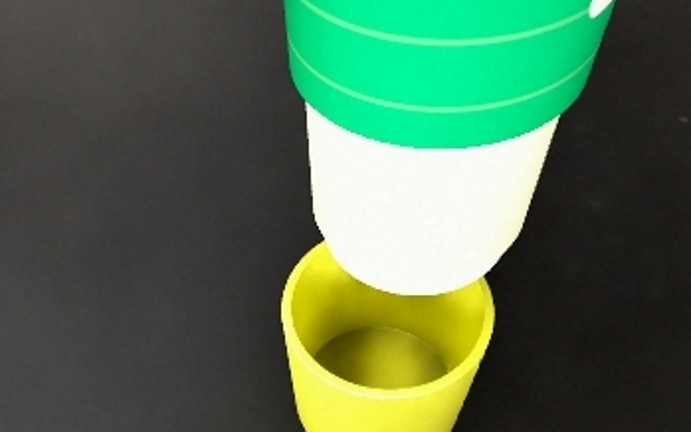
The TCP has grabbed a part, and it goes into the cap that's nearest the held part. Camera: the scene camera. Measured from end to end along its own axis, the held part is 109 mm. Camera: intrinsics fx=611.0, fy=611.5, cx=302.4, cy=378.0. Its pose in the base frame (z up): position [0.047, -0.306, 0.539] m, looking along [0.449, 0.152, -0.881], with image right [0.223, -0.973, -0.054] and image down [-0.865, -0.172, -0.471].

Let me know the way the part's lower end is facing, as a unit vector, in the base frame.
[-0.04, -0.02, -1.00]
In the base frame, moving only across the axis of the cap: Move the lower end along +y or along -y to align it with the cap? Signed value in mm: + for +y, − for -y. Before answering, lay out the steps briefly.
Move right ≈ -2.3 mm, along [0.04, -1.00, 0.00]
Move farther from the camera ≈ -7.1 mm, along [1.00, 0.04, 0.00]
y: -2.3 × -1.0 + -7.1 × 0.04 = 2.0 mm
So: 2.0
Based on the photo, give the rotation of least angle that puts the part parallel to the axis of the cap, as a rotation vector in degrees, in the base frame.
[1, -2, 0]
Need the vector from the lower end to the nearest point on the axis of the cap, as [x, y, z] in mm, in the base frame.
[-7.2, 2.0, 0.0]
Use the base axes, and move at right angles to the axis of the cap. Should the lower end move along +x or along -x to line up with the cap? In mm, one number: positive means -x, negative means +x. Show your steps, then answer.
Move right ≈ -2.3 mm, along [0.04, -1.00, 0.00]
Move farther from the camera ≈ -7.1 mm, along [1.00, 0.04, 0.00]
x: -2.3 × 0.04 + -7.1 × 1.0 = -7.2 mm
So: 7.2
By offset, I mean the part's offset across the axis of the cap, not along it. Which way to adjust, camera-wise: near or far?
Near.
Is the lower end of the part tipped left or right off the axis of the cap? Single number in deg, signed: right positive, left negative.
1
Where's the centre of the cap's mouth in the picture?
[386, 304]
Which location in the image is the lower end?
[414, 225]
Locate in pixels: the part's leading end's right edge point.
[508, 234]
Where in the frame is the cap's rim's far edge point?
[397, 230]
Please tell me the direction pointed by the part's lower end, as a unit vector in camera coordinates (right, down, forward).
[0.07, 0.50, 0.86]
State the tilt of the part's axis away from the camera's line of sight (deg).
44
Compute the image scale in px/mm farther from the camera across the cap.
5.7
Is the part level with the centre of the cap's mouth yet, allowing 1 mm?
No
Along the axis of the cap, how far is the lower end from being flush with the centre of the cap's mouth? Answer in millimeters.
8.9 mm
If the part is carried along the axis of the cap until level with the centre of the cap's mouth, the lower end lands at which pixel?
[407, 267]
